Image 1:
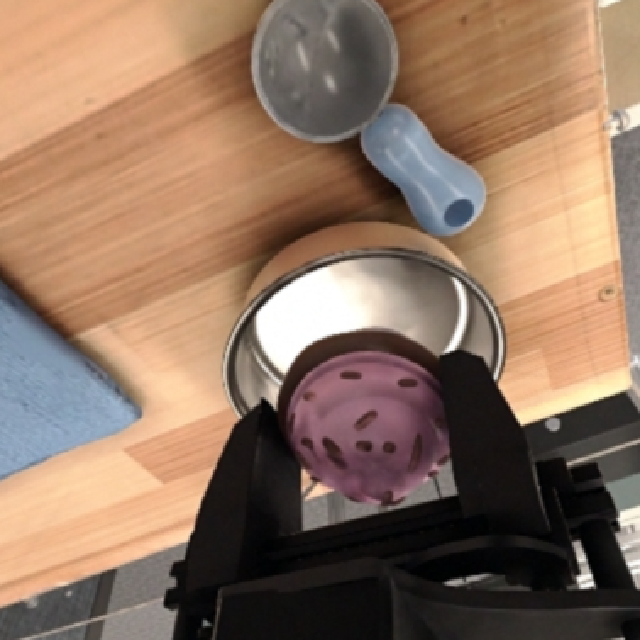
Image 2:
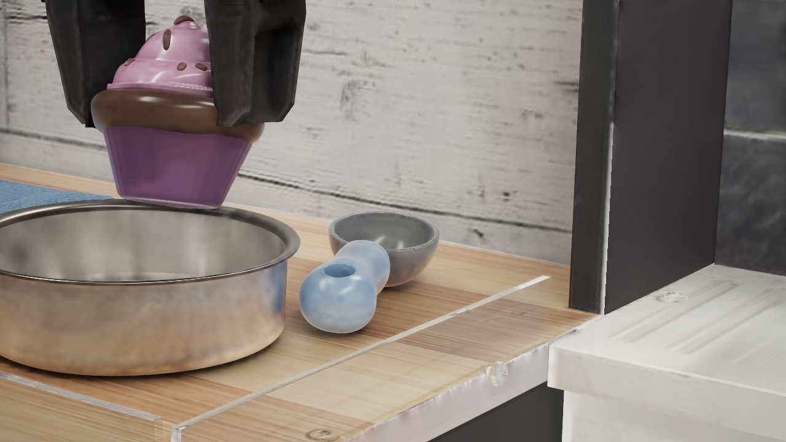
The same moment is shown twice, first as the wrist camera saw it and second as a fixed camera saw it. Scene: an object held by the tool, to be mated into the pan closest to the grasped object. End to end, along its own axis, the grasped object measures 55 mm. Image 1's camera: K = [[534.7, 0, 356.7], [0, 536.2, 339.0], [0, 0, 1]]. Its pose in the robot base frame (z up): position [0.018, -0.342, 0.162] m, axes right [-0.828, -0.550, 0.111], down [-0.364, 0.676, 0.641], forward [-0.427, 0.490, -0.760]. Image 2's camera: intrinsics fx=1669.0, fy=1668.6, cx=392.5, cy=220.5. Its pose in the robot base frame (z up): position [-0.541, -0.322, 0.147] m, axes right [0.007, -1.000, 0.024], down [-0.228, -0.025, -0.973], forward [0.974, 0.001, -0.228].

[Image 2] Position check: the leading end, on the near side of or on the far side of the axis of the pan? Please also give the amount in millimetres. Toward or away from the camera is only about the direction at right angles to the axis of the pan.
far side, 5 mm
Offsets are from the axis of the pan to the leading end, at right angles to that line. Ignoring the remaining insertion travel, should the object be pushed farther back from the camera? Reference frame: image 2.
No.
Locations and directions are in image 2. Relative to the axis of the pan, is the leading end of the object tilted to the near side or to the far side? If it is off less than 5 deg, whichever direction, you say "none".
near side
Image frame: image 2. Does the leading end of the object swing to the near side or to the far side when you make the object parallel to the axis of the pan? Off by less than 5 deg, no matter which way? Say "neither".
far side
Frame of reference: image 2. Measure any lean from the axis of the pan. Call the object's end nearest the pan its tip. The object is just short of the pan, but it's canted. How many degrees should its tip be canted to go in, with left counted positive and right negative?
-7°
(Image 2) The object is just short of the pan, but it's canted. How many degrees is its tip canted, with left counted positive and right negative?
+7°
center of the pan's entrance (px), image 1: [369, 372]
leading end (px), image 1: [375, 367]
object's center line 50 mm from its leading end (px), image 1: [364, 473]
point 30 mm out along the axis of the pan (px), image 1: [382, 440]
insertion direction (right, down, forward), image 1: [-0.11, -0.64, 0.76]
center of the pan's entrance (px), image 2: [132, 240]
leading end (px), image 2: [169, 203]
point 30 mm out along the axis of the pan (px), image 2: [130, 139]
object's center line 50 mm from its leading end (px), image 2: [188, 35]
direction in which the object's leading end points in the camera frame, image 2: [-0.10, 0.99, -0.06]
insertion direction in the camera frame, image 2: [-0.02, 0.97, 0.23]
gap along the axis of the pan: 10 mm
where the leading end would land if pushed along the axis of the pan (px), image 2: [169, 236]
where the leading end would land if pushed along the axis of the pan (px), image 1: [371, 346]
